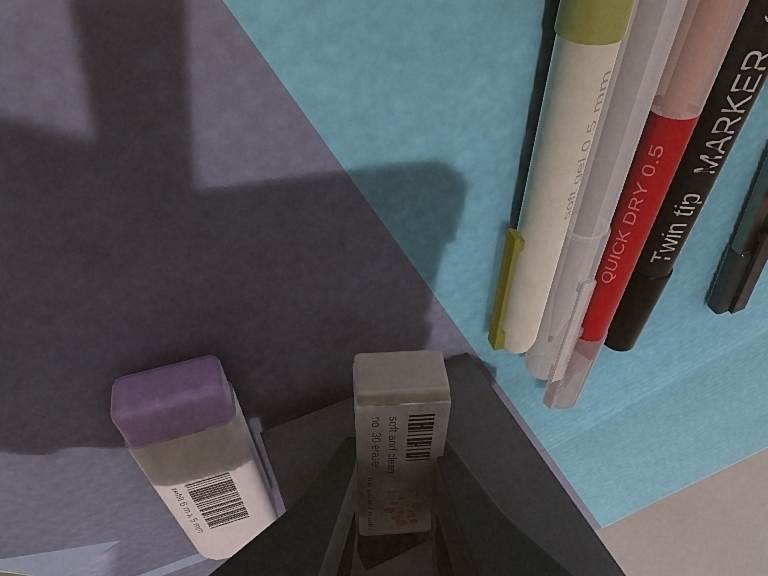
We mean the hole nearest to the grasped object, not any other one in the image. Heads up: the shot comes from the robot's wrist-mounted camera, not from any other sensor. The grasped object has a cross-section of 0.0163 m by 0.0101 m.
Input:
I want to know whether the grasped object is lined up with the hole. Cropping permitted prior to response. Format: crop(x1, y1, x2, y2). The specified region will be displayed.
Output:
crop(240, 290, 520, 570)
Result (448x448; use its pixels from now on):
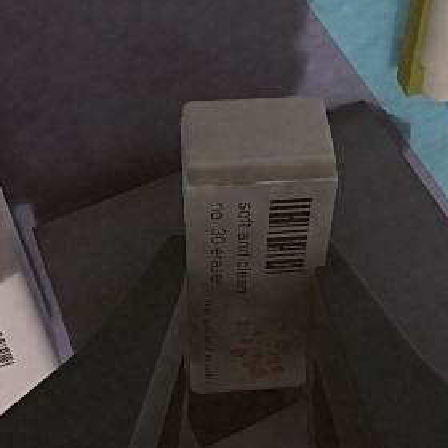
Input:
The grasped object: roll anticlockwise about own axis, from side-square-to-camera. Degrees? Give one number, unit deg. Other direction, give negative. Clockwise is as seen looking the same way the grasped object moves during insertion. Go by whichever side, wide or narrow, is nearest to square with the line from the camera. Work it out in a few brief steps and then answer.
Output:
Across its leading end, its midline runs from (191, 363) to (299, 356)
Square to the camera, that would run from (192, 356) to (299, 363)
So it's rolled about 8° anticlockwise
Answer: 8
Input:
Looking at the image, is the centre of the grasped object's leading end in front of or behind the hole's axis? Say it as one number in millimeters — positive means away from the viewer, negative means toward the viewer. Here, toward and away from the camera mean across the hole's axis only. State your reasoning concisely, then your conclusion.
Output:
Leading end at (245, 359), hole at (244, 374)
Gap along the axis ≈ 1.5 mm
Pushed straight in, it lands at (245, 364)
Its miss has a component of 10.9 px away from the viewer
Scale that way ≈ 7.02 px/mm
Offset = 10.9 / 7.02 = 1.6 mm
Answer: 1.6
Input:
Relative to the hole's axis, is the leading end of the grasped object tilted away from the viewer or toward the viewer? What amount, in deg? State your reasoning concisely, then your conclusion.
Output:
Leading end at (245, 359)
50 mm back along its center line: (257, 134)
If it were straight, that would be at (252, 170)
The difference has a component of 37.7 px away from the viewer
At about 8.06 px/mm, that's 37.7 / 8.06 = 4.7 mm
Its rear end leans asin(4.7 / 50) = 5° that way, so its leading end points toward the viewer
Answer: 5 degrees toward
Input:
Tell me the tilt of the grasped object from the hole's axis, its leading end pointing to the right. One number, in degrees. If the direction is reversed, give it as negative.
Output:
0
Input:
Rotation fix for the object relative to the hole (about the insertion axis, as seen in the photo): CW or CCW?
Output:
CCW
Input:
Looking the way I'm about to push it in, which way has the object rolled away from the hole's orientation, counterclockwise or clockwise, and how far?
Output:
Clockwise, 20°.
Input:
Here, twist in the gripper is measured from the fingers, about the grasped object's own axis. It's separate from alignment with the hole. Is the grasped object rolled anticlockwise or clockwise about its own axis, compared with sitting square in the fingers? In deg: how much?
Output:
6 degrees anticlockwise
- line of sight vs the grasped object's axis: 26 degrees
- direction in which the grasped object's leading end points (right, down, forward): [-0.01, 0.76, 0.65]
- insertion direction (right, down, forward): [0.00, 0.69, 0.72]
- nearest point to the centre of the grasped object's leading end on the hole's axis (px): (244, 370)
